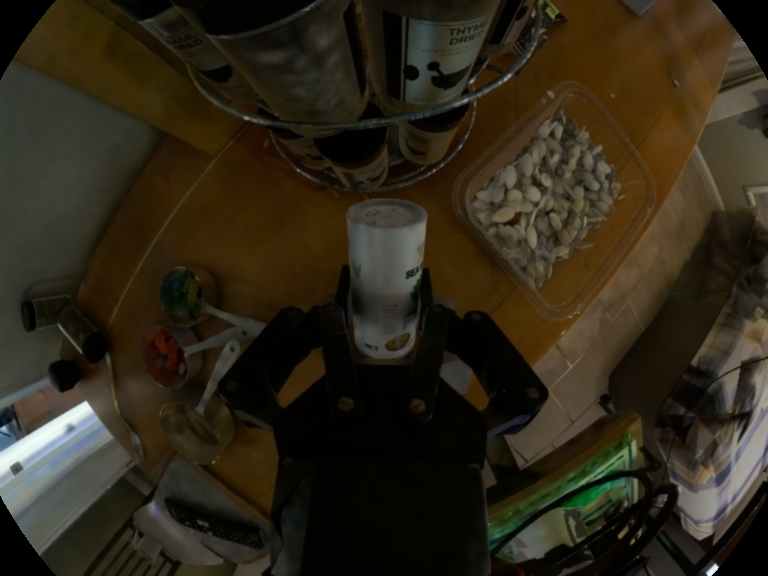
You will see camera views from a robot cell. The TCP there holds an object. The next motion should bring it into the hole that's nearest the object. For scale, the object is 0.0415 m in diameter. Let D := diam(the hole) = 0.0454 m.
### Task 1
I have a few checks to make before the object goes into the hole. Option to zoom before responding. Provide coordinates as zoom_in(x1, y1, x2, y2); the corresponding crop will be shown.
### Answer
zoom_in(250, 170, 530, 450)
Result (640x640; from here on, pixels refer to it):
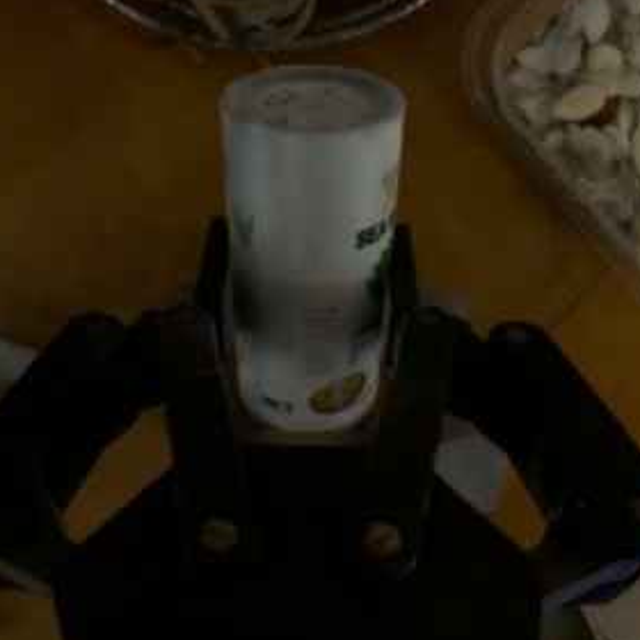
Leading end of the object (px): [308, 385]
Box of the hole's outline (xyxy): [236, 333, 384, 431]
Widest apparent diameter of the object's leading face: 139 px
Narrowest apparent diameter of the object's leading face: 99 px
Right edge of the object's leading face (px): [377, 386]
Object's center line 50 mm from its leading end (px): [310, 246]
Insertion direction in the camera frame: [-0.01, 0.85, 0.53]
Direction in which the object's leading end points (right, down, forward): [-0.01, 0.81, 0.59]
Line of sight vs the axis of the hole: 48.8°
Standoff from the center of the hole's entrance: 2 mm
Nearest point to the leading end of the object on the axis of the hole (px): [310, 374]
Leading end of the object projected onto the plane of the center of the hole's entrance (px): [308, 389]
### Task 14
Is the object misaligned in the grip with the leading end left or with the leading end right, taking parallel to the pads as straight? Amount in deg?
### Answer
Right, 0.3°
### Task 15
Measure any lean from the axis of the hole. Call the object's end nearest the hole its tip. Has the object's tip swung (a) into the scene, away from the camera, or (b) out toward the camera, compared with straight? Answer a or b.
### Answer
a
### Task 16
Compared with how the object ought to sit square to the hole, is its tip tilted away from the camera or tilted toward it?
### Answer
Away from the camera
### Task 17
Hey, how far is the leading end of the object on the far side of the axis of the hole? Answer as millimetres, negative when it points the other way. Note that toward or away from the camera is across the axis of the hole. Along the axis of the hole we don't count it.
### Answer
-5
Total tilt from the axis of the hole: 4.2°
